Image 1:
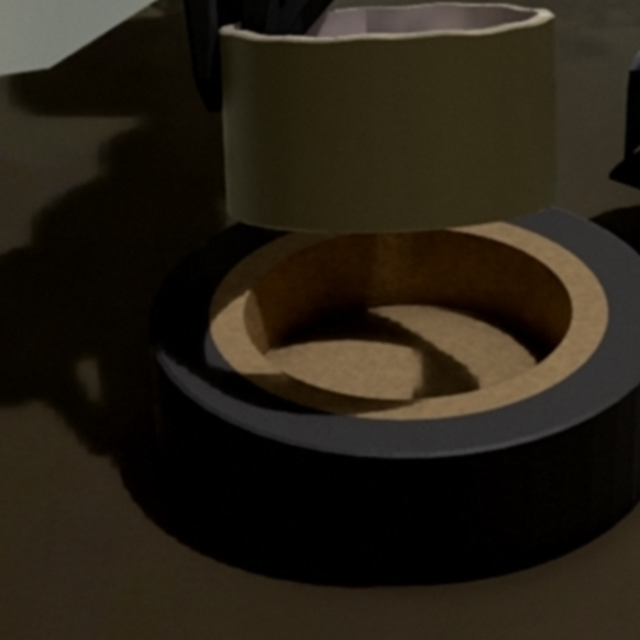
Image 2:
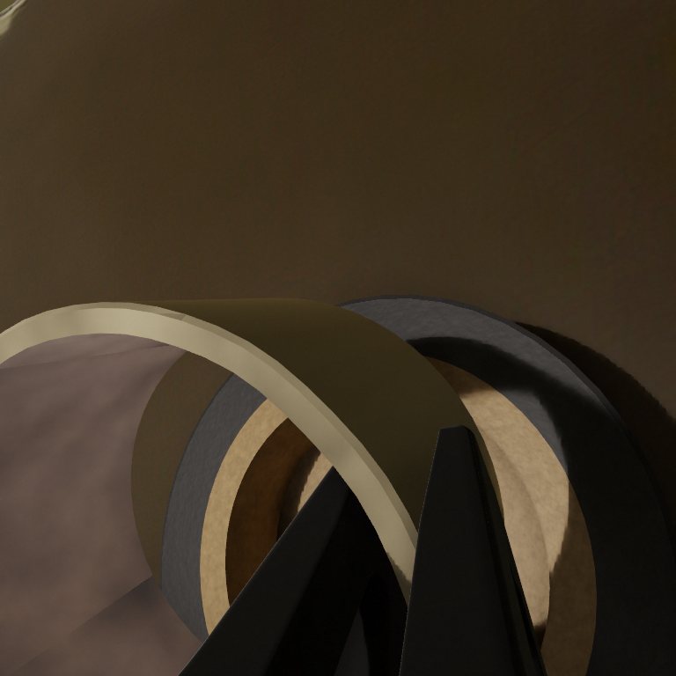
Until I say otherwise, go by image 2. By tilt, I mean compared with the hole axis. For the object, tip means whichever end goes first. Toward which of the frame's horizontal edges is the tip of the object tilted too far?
Toward the top edge
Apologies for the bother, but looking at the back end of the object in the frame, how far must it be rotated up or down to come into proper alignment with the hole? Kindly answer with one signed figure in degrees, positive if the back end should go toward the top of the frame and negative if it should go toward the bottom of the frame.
+20°
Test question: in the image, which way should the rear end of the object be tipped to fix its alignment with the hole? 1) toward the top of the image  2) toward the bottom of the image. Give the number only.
1
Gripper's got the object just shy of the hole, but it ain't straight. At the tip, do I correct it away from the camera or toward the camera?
Toward
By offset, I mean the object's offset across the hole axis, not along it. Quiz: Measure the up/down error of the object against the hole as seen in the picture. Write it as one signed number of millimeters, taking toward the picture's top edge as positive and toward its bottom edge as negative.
+12 mm
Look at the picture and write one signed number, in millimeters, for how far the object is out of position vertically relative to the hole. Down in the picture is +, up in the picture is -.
-12 mm
